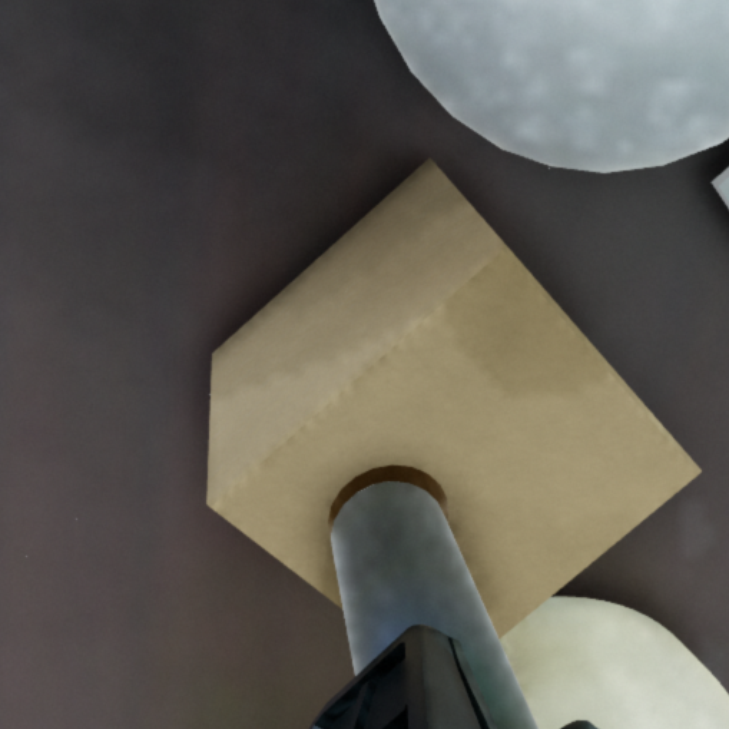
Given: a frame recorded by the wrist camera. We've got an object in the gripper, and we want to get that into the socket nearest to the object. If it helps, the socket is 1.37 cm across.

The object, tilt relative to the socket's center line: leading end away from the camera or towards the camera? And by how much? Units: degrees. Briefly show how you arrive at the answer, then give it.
Leading end at (388, 531)
10 mm back along its center line: (402, 576)
If it were straight, that would be at (403, 587)
The difference has a component of 9.8 px towards the camera
At about 7.89 px/mm, that's 9.8 / 7.89 = 1.2 mm
Its back end leans asin(1.2 / 10) = 7° that way, so its leading end points away from the camera
Answer: Away, 7°
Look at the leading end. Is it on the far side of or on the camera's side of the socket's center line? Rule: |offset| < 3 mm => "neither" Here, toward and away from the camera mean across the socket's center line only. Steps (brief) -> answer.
Leading end at (388, 531), socket at (389, 517)
Gap along the axis ≈ 2.9 mm
Pushed straight in, it lands at (384, 517)
Its miss has a component of 1.9 px towards the camera
Scale that way ≈ 7.3 px/mm
Offset = 1.9 / 7.3 = 0.3 mm
Answer: neither
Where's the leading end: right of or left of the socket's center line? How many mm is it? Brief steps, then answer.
Leading end at (388, 531), socket at (389, 517)
Gap along the axis ≈ 2.9 mm
Pushed straight in, it lands at (384, 517)
Its miss has a component of 4.5 px left
Scale that way ≈ 8.85 px/mm
Offset = 4.5 / 8.85 = 0.5 mm
Answer: Left, 0.5 mm
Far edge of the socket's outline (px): (402, 565)
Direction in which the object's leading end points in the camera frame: [-0.22, -0.28, 0.93]
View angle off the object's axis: 28°
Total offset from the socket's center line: 0.6 mm
